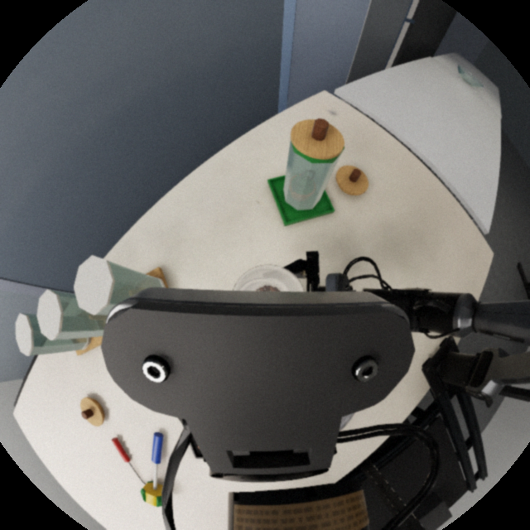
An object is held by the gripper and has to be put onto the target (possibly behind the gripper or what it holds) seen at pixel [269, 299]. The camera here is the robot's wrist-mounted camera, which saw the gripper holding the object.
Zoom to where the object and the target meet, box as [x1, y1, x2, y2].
[200, 240, 320, 360]
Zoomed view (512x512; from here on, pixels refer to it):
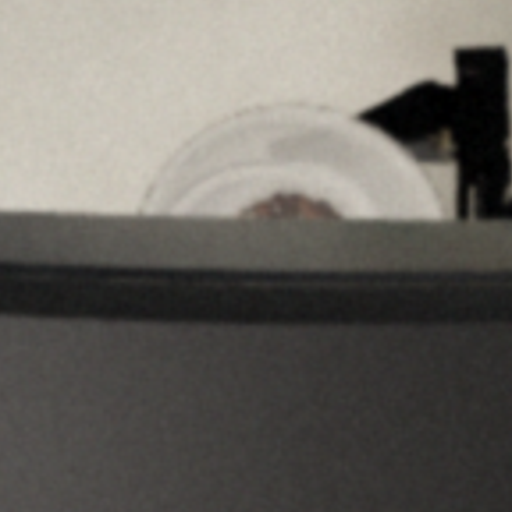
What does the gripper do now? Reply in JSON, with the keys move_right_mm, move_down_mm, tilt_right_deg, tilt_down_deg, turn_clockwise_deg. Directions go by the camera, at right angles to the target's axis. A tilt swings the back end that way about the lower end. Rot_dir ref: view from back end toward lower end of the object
{"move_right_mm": 8.2, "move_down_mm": -4.6, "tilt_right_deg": -4, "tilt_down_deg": -9, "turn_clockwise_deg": 0}
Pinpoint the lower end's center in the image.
(259, 270)
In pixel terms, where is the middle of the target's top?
(297, 251)
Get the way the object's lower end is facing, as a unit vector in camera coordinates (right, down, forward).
[-0.06, 0.06, 1.00]
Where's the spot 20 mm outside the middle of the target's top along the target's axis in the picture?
(299, 246)
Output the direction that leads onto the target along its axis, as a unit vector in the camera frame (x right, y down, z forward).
[0.00, 0.21, 0.98]
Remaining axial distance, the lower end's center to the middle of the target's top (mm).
Unclear from nearly end-on: probably 6 to 28 mm. A look from the side would help.
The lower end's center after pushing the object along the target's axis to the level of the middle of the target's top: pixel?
(260, 272)
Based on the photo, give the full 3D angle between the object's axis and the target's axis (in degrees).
9°
